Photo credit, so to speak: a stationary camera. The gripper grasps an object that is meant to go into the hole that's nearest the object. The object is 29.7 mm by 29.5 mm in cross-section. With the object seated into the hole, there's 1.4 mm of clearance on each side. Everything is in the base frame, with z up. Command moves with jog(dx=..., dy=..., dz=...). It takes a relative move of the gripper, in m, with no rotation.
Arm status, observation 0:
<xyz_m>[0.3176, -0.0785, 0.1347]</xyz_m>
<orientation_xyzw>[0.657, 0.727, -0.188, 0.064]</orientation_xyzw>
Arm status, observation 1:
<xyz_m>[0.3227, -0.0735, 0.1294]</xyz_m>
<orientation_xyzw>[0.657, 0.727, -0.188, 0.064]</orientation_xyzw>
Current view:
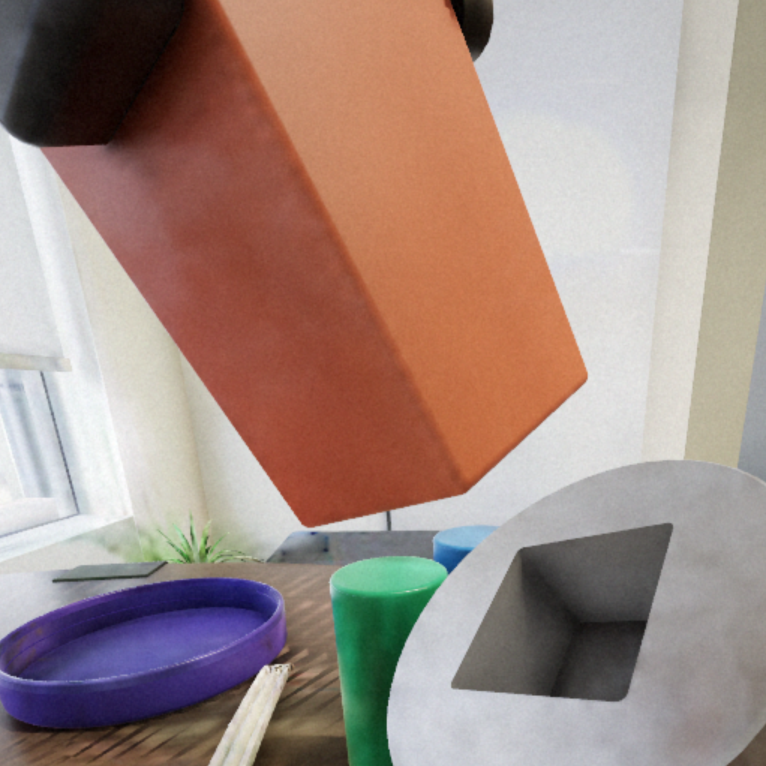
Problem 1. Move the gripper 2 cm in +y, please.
jog(dx=0.0000, dy=0.0200, dz=0.0000)

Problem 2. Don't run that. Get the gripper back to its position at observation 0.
jog(dx=-0.0051, dy=-0.0050, dz=0.0053)
